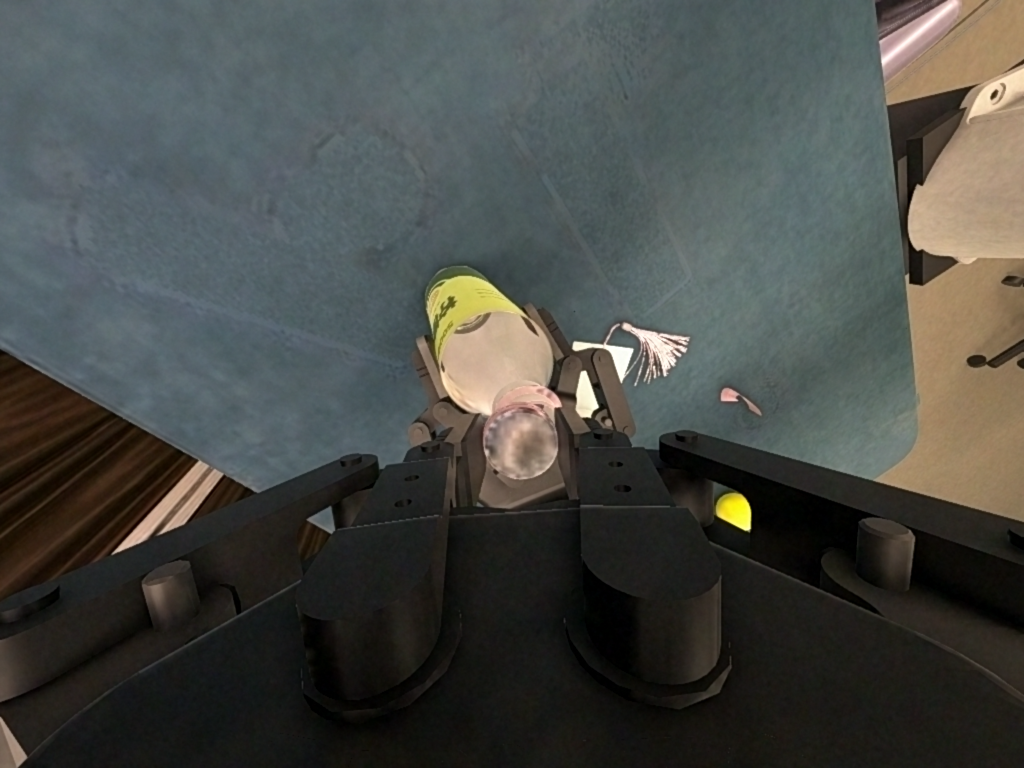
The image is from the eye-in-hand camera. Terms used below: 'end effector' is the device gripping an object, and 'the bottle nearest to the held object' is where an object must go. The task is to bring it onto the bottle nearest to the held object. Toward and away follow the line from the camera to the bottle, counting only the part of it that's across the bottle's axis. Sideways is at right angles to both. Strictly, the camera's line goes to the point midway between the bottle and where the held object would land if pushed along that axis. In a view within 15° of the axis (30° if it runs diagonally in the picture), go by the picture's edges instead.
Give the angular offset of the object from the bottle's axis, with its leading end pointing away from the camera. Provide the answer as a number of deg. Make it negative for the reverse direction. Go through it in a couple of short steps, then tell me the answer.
Leading end at (519, 437)
10 mm back along its center line: (519, 446)
If it were straight, that would be at (525, 452)
The difference has a component of 7.4 px towards the camera
At about 2.21 px/mm, that's 7.4 / 2.21 = 3.3 mm
Its rear end leans asin(3.3 / 10) = 19° that way, so its leading end points away from the camera
=> 19

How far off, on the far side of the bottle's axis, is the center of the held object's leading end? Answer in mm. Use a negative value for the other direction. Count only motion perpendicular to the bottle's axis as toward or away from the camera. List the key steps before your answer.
Leading end at (519, 437), bottle at (532, 427)
Gap along the axis ≈ 6.3 mm
Pushed straight on, it lands at (516, 428)
Its miss has a component of 6.2 px towards the camera
Scale that way ≈ 2.03 px/mm
Offset = 6.2 / 2.03 = 3.1 mm
=> -3.1
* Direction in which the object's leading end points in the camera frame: [0.02, -0.17, 0.98]
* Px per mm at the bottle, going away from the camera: 2.0
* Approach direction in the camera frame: [-0.21, -0.42, 0.88]
